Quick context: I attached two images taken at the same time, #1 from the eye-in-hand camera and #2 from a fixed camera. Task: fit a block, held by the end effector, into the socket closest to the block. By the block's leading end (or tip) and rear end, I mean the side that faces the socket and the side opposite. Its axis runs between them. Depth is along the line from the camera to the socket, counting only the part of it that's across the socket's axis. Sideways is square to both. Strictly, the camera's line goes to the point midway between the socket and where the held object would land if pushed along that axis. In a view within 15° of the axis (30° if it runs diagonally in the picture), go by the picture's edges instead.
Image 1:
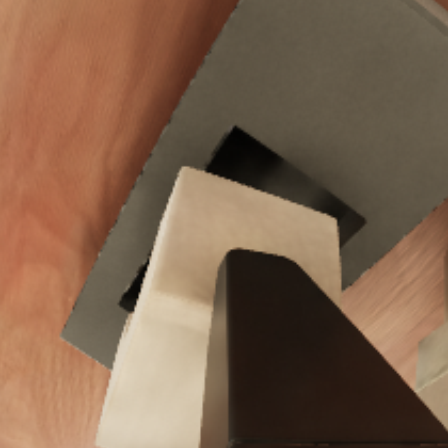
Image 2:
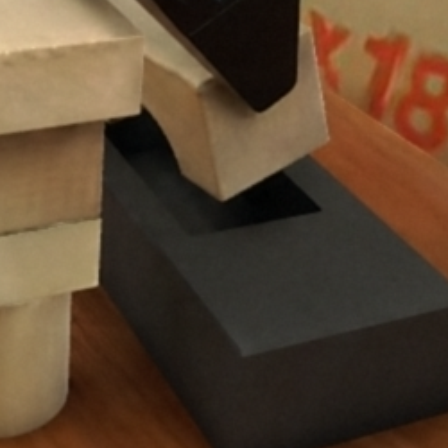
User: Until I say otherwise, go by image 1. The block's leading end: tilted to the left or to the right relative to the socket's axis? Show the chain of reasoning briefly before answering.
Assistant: Leading end at (209, 291)
20 mm back along its center line: (196, 370)
If it were straight, that would be at (174, 357)
The difference has a component of 26.3 px to the right
At about 5.23 px/mm, that's 26.3 / 5.23 = 5.0 mm
Its rear end leans asin(5.0 / 20) = 14° that way, so its leading end points to the left
=> Left

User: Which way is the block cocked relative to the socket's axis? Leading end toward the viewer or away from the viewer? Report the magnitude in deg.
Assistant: 4 degrees toward

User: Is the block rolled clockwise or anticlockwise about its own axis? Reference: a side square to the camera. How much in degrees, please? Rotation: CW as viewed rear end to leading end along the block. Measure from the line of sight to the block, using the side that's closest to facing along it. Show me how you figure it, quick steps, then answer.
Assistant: Across its leading end, its midline runs from (143, 271) to (272, 310)
Square to the camera, that would run from (141, 281) to (276, 302)
So it's rolled about 12° clockwise
=> 12 degrees clockwise

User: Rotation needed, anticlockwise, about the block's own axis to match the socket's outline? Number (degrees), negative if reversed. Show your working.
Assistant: Across its leading end, its midline runs from (143, 271) to (272, 310)
Matched to the socket, that would run from (146, 265) to (267, 315)
So it's rolled about 9° anticlockwise
=> -9

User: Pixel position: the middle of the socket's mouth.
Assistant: (222, 268)

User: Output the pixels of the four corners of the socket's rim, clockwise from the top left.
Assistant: (231, 122), (368, 221), (216, 368), (117, 304)

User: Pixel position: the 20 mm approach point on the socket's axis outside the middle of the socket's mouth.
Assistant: (191, 328)

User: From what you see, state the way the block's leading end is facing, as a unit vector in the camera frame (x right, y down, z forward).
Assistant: [0.11, -0.79, 0.60]

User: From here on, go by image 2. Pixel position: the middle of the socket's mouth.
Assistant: (194, 154)

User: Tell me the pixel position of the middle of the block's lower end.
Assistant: (197, 122)

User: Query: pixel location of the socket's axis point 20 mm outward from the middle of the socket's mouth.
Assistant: (200, 76)

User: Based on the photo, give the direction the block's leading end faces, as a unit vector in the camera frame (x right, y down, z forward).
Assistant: [0.18, 0.89, 0.43]

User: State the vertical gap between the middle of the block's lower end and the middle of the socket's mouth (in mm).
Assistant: 8.4

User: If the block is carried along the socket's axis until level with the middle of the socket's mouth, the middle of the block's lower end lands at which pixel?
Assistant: (194, 154)

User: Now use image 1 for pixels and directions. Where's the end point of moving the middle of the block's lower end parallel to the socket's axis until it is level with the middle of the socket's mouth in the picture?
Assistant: (221, 268)
